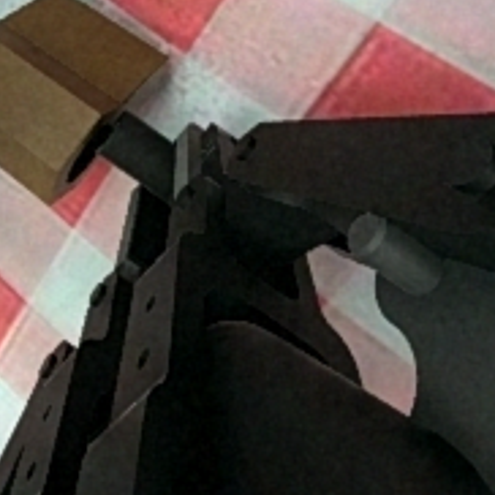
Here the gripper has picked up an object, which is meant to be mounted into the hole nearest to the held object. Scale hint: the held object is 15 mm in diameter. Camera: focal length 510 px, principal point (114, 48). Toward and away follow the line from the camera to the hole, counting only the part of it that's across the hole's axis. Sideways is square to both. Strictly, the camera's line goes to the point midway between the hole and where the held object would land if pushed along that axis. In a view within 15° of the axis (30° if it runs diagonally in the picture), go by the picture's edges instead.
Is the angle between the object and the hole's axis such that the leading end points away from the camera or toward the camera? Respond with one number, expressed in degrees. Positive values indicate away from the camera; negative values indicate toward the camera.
-16
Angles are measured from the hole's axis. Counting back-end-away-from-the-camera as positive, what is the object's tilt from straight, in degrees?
16 degrees
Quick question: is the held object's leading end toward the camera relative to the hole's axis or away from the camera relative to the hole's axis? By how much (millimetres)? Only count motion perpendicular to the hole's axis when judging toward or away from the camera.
Unclear from this view: somewhere between 12.0 mm toward and 3.0 mm away. I'd look again from closer, or from another side.
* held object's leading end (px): (111, 130)
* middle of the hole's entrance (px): (89, 153)
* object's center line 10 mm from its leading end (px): (140, 151)
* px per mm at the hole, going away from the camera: 0.7
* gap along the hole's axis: 2.5 mm
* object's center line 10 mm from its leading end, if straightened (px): (140, 151)
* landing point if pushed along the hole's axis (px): (104, 125)
